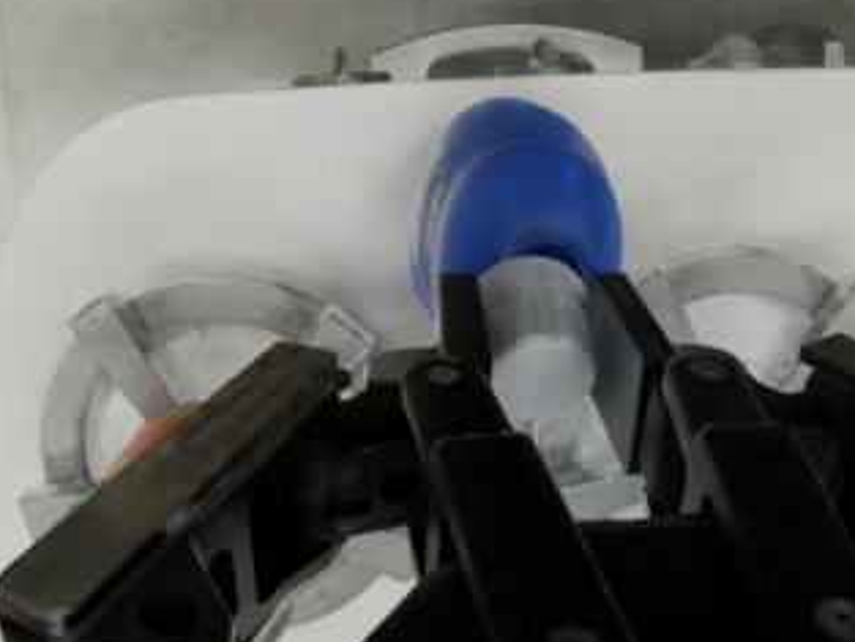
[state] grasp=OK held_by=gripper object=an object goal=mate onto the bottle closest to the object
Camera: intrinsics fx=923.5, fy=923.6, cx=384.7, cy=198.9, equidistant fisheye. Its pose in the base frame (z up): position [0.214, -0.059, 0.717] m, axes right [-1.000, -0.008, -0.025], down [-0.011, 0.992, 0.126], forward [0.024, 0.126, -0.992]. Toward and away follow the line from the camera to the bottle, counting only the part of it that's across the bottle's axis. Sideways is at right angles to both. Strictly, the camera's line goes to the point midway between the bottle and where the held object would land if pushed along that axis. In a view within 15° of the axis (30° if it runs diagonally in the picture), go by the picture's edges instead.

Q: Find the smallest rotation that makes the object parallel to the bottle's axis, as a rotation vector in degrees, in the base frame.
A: [17, 1, 0]

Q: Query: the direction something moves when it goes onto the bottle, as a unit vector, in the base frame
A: [0.00, 0.00, -1.00]

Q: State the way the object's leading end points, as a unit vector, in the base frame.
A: [0.02, -0.29, -0.96]

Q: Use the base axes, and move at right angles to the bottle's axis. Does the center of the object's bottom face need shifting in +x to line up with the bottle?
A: No

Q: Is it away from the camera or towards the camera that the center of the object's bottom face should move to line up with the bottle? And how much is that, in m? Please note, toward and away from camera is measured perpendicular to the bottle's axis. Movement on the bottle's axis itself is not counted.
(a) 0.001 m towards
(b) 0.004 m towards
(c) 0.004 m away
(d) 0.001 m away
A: a

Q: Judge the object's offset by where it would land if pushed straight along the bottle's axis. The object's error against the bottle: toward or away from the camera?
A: Away

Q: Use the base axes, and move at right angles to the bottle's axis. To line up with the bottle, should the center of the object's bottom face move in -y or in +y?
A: -y

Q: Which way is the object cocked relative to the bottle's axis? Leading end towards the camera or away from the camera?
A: Towards

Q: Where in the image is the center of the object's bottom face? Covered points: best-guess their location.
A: (526, 310)

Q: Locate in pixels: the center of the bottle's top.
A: (548, 284)

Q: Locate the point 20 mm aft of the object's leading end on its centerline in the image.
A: (540, 369)

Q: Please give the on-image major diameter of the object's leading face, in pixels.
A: 127 px

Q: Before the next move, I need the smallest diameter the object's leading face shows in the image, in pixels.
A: 106 px

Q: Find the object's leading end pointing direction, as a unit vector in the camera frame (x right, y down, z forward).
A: [0.01, -0.41, 0.91]

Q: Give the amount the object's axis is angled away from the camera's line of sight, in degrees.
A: 32.1°

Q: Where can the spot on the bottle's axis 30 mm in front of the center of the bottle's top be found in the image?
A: (575, 323)

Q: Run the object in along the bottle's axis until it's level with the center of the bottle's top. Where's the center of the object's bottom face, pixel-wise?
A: (523, 306)

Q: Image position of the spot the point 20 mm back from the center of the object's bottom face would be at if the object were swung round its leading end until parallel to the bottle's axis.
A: (540, 338)
